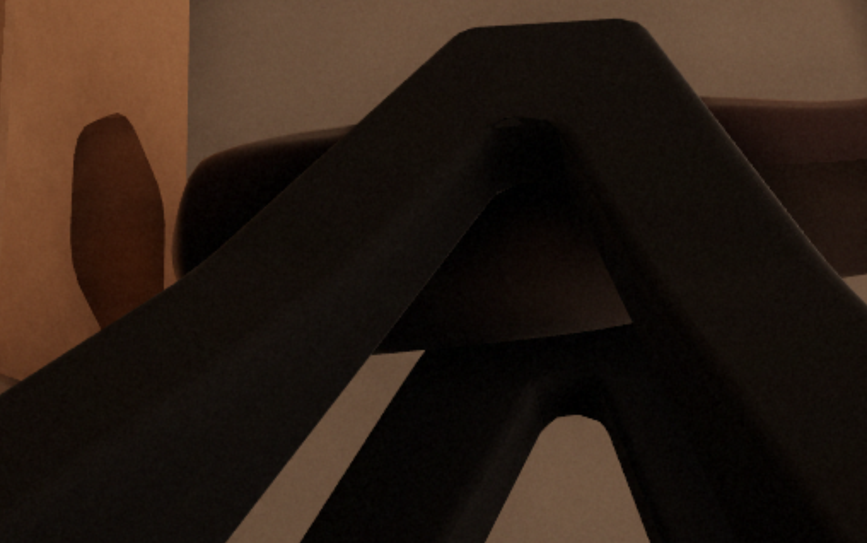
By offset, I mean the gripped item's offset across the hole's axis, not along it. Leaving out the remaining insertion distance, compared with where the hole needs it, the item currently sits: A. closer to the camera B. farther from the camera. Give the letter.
A
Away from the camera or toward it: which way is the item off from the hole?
toward
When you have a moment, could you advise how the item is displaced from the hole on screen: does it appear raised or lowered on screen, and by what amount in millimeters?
Lowered, 3.0 mm
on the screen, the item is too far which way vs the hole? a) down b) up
a
